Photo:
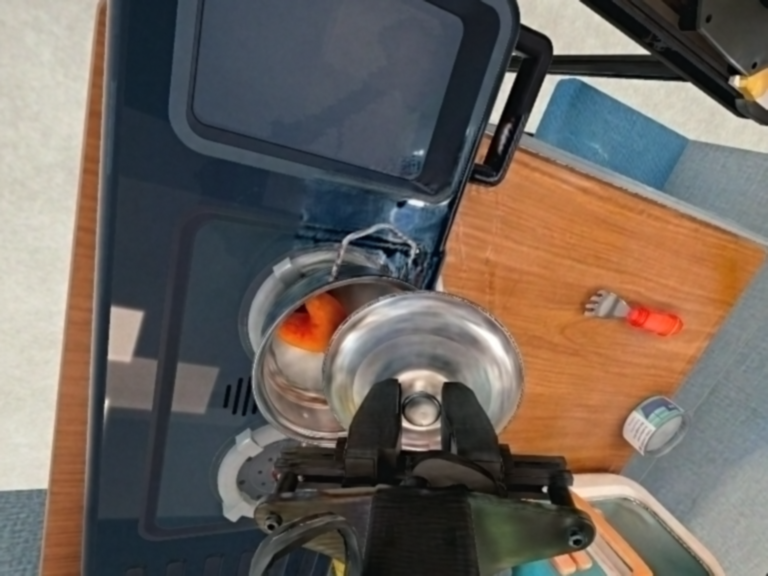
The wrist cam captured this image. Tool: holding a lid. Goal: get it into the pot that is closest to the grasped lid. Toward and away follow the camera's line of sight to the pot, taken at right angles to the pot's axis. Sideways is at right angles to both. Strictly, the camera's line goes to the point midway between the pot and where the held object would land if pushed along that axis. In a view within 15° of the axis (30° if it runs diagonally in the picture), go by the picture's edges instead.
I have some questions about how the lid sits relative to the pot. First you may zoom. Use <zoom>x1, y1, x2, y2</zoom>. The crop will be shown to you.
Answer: <zoom>180, 106, 650, 576</zoom>
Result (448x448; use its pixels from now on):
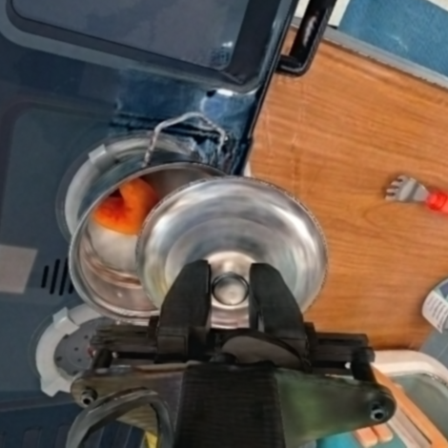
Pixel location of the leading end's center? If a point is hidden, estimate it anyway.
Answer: [230, 262]
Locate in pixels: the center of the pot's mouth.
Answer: [168, 249]
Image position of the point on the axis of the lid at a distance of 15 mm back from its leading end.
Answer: [230, 280]
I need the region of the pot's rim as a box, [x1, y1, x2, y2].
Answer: [71, 165, 251, 320]
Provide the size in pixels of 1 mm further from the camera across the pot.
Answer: 1.5
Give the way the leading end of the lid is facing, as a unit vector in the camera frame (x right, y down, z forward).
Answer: [0.08, -0.37, 0.92]
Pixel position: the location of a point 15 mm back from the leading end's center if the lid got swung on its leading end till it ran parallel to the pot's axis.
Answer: [243, 281]
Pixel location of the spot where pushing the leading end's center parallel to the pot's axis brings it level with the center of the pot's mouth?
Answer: [214, 238]
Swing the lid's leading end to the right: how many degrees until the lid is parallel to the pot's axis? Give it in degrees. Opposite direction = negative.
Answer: -20
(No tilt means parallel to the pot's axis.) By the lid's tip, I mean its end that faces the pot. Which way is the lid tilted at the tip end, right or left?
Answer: Right
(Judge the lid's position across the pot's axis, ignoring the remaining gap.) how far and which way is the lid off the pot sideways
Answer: 23.8 mm right
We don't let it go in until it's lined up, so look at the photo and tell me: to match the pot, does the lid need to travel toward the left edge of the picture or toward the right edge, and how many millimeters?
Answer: Toward the left edge, 23.8 mm
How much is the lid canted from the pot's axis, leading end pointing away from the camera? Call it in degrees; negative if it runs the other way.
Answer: 16
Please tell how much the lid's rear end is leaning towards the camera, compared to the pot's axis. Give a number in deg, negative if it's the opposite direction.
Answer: 16
